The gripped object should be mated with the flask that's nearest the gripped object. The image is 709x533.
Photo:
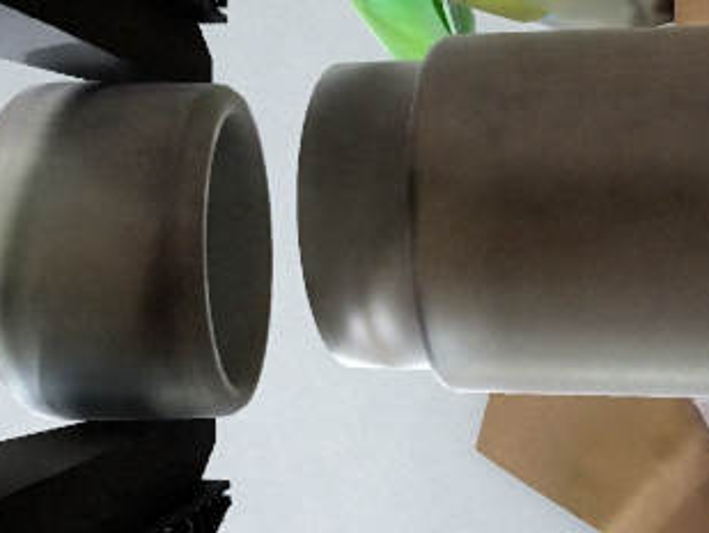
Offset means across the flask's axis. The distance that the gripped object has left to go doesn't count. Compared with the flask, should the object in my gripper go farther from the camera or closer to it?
It should go closer to the camera.
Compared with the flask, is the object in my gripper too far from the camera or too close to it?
It's too far from the camera.
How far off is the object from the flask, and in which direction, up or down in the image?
6 mm down
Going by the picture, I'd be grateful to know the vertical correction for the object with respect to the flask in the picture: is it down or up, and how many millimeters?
Up, 6 mm
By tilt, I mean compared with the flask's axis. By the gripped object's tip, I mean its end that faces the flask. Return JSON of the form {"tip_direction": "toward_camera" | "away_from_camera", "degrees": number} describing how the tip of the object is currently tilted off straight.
{"tip_direction": "away_from_camera", "degrees": 13}
